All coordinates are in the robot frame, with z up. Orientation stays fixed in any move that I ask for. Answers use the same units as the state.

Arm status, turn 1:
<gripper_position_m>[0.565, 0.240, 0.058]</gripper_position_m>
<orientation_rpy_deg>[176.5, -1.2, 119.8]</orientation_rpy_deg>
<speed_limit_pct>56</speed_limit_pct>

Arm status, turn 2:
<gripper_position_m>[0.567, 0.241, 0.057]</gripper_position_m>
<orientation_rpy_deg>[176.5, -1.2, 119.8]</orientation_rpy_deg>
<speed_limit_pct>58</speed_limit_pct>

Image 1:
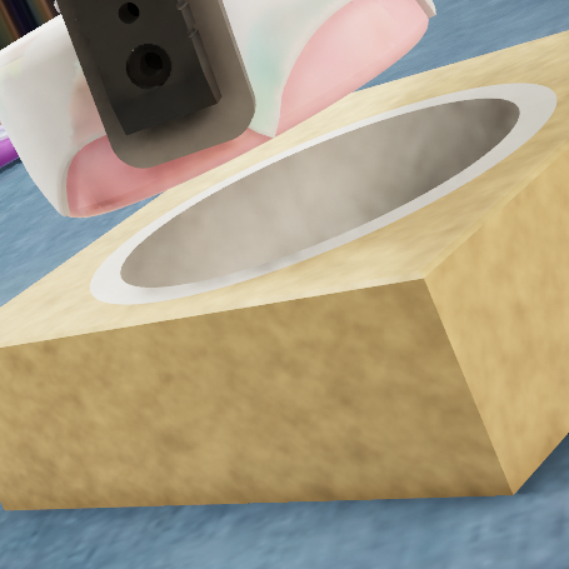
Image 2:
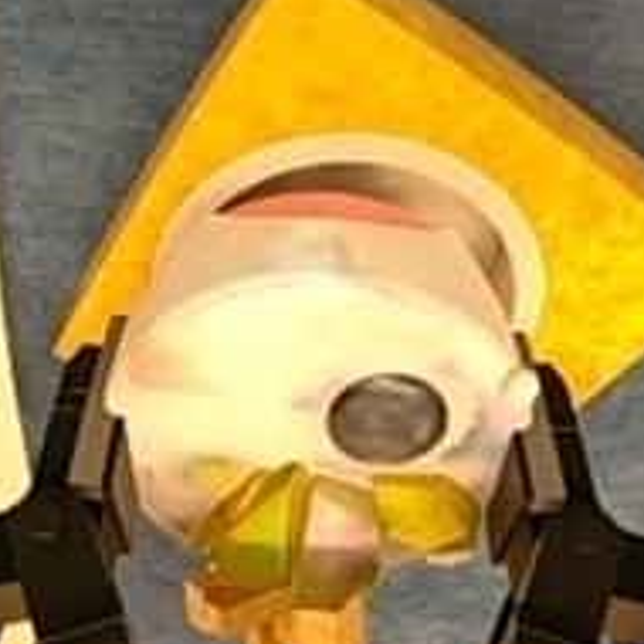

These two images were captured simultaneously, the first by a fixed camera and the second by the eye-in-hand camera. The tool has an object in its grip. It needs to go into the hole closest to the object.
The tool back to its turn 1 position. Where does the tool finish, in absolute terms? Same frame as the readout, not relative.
[0.565, 0.240, 0.058]
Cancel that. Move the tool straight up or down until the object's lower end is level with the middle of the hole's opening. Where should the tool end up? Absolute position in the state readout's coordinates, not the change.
[0.567, 0.241, 0.040]
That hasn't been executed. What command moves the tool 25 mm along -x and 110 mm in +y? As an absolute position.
[0.542, 0.351, 0.057]
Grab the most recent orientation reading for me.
[176.5, -1.2, 119.8]
